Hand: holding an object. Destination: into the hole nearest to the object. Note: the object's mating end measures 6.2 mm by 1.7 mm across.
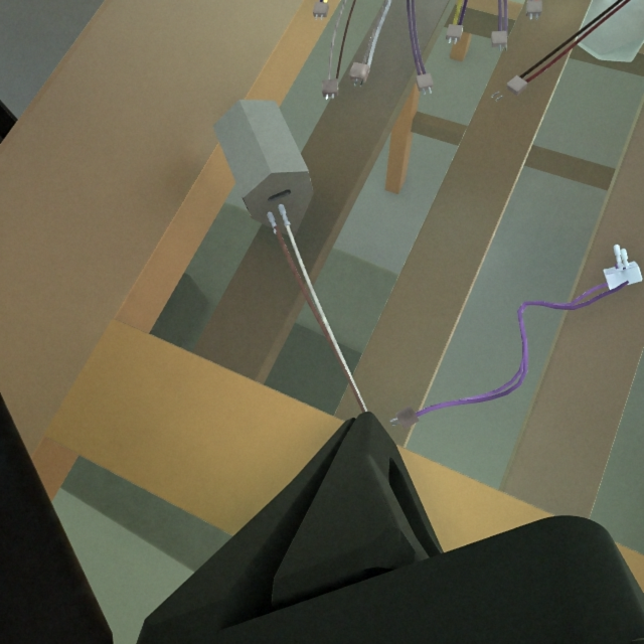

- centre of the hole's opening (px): (279,195)
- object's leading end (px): (274,208)
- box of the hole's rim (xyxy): [267, 189, 291, 201]
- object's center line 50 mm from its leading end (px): (336,355)
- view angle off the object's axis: 61°
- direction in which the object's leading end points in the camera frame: [-0.37, -0.88, 0.29]
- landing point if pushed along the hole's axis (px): (270,199)
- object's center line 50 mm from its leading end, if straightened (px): (336,351)
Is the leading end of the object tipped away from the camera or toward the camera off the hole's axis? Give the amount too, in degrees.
toward, 4°
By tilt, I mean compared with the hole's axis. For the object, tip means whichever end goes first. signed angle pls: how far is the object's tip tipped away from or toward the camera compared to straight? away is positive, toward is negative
-4°
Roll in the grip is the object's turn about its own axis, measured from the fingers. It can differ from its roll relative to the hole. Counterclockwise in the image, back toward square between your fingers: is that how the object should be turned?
No
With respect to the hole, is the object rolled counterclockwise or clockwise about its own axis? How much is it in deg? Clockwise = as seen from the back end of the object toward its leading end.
counterclockwise, 31°
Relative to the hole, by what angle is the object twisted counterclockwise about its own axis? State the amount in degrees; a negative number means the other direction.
+31
